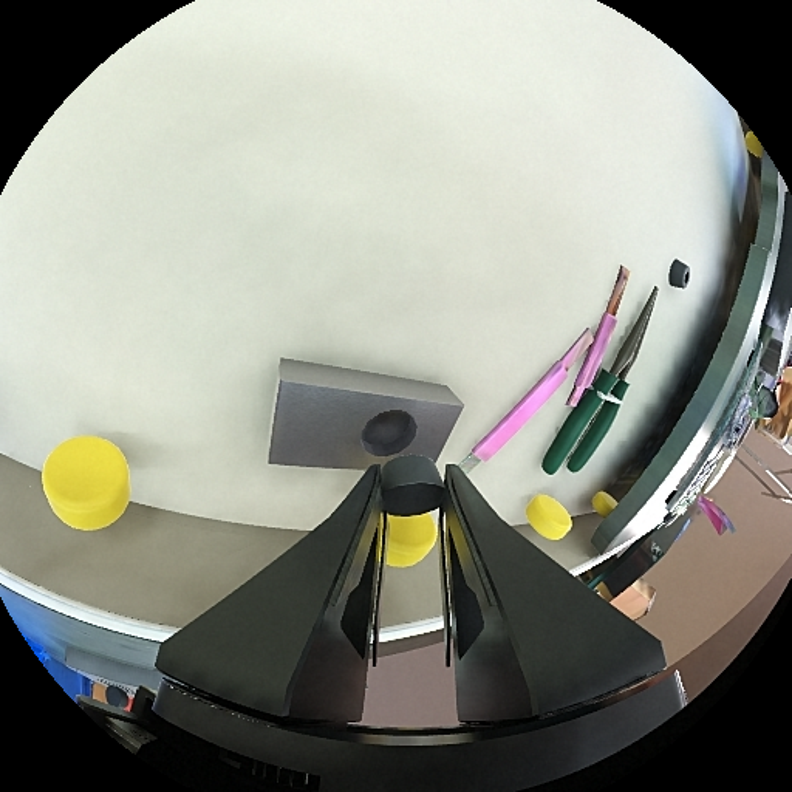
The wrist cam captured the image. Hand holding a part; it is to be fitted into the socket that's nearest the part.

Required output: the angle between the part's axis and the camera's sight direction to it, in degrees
58°

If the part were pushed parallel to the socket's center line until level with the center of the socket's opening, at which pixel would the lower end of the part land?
(389, 433)

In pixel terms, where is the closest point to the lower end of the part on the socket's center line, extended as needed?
(407, 470)

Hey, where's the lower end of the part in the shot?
(407, 469)

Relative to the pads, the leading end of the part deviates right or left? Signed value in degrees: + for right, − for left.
-6

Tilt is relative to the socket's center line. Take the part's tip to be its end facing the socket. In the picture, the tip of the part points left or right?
right

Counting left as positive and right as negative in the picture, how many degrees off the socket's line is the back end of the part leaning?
16°

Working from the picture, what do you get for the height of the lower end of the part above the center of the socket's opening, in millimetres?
19 mm

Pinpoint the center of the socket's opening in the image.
(389, 434)

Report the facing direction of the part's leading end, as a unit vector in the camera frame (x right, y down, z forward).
[-0.09, -0.69, 0.72]

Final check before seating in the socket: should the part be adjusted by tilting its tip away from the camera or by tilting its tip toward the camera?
It should be adjusted by tilting its tip 6° away from the camera.

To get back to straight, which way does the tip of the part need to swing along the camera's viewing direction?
Away from the camera
